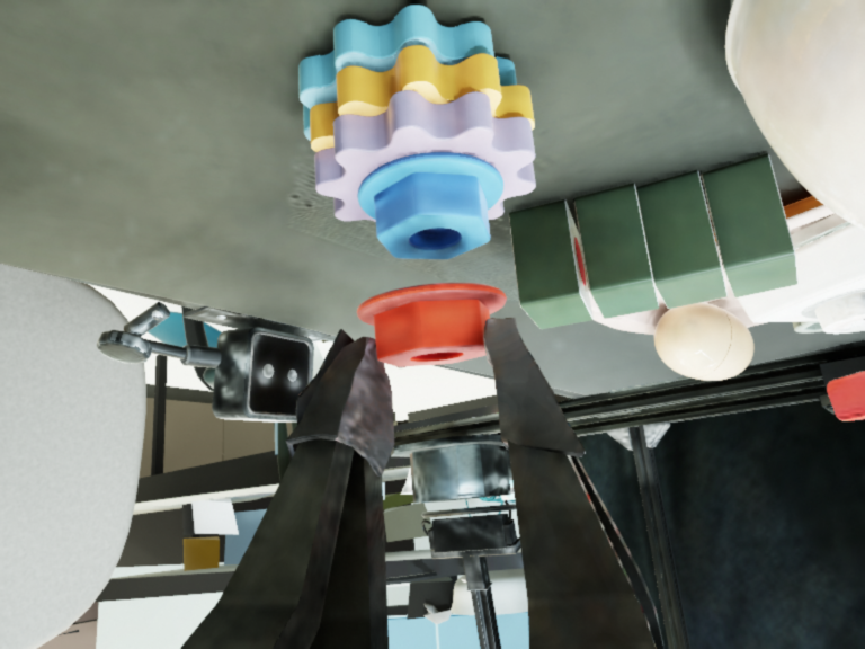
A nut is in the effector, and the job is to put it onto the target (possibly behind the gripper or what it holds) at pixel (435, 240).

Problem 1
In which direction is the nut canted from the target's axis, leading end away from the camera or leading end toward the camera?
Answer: Toward
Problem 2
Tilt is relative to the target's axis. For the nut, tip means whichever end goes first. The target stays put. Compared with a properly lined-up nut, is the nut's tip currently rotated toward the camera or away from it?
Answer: The tip is rotated 5° toward the camera.
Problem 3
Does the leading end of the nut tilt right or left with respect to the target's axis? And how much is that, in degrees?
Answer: 1° left
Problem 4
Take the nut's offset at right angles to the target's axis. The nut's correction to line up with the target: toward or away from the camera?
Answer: Toward
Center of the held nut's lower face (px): (431, 301)
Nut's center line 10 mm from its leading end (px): (435, 344)
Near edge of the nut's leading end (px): (428, 282)
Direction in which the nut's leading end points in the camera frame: [-0.10, -0.97, 0.20]
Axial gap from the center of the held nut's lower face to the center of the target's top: 13.5 mm
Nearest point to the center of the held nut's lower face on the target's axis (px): (440, 295)
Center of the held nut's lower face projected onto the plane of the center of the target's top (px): (426, 248)
